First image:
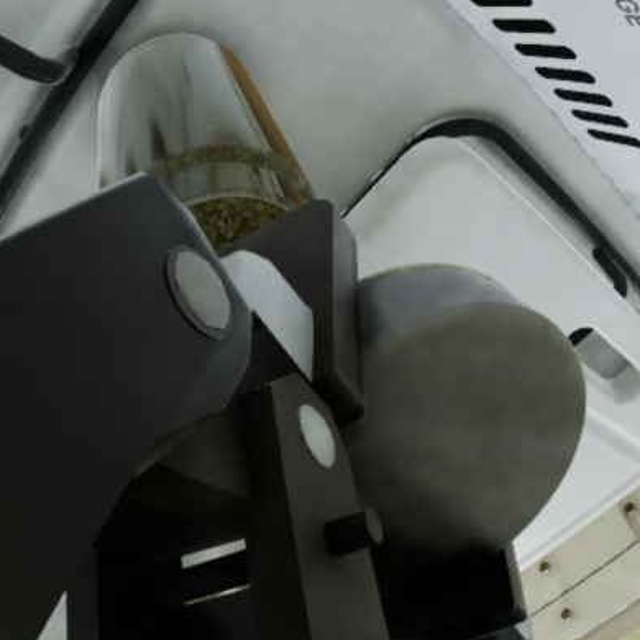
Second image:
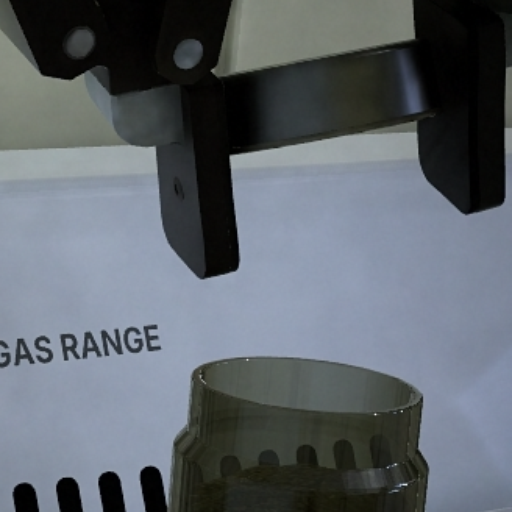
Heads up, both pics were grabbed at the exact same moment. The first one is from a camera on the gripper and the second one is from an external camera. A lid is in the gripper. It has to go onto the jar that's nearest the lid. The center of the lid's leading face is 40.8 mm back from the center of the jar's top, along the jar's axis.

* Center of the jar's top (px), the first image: (225, 286)
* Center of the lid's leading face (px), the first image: (402, 416)
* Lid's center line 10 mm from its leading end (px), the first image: (436, 456)
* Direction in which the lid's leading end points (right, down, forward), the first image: [-0.40, -0.46, 0.79]
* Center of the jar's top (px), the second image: (307, 383)
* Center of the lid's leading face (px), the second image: (315, 136)
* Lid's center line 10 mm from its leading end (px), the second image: (305, 80)
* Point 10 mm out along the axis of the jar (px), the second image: (312, 328)
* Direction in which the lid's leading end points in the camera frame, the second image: [0.19, 0.98, 0.09]
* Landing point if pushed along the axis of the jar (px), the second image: (293, 359)
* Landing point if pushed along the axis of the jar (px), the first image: (319, 248)

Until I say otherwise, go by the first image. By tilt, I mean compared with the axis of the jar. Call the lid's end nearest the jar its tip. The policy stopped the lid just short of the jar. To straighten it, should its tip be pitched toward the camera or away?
Its tip should be pitched toward the camera.

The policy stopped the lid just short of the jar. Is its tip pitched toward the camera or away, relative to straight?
Its tip is pitched away from the camera.

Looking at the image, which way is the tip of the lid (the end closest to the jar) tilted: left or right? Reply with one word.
left

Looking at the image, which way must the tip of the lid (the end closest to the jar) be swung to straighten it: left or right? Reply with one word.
right

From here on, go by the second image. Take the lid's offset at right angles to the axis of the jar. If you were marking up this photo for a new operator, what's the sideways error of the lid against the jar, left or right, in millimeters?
Left, 2.8 mm
